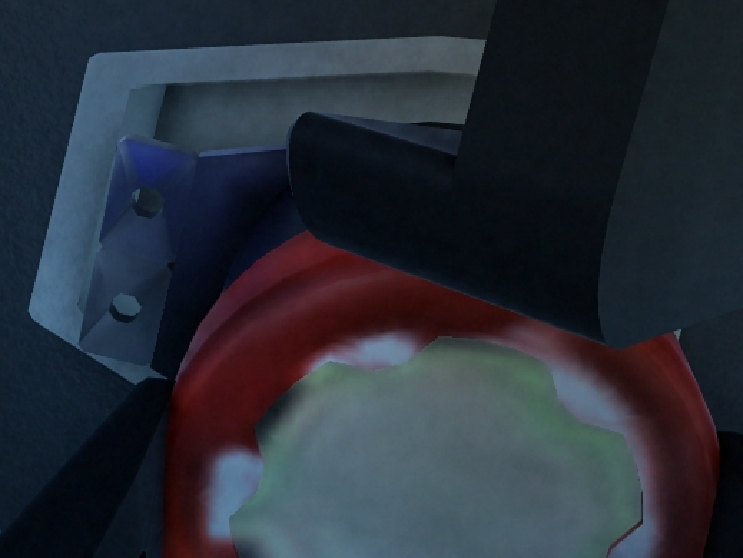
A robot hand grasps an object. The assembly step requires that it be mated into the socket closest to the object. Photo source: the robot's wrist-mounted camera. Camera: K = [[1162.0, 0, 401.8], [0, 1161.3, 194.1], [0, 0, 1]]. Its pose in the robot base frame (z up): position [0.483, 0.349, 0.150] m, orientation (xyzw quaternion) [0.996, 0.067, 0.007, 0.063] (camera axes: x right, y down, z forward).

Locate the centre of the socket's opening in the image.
[369, 270]
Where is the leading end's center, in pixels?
[370, 308]
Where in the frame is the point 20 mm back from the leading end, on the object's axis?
[363, 393]
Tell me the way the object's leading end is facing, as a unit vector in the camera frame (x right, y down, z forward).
[0.01, -0.35, 0.94]
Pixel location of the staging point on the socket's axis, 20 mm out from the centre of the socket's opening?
[365, 305]
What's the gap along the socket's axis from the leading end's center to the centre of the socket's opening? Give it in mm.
Hard to tell when looking along the axis: roughly 2 to 18 mm. A side view would help.
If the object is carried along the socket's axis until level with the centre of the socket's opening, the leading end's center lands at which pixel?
[372, 292]
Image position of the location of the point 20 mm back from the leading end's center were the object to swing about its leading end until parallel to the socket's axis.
[366, 351]
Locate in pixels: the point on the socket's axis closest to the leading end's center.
[367, 285]
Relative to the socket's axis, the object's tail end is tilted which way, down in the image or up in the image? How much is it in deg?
13° down
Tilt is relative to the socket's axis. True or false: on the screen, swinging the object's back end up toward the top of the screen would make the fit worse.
False
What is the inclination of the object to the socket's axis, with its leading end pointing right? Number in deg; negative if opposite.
1
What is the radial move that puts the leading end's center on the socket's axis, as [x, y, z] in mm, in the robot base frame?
[-0.7, 2.8, 0.0]
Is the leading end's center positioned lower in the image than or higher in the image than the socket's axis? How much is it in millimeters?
2.8 mm lower
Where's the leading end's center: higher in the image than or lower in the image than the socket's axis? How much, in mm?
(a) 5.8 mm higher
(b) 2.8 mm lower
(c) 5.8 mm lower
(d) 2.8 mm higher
b
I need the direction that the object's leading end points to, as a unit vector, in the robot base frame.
[-0.01, 0.23, -0.97]
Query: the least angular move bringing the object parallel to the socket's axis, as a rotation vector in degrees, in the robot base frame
[-13, -1, 0]
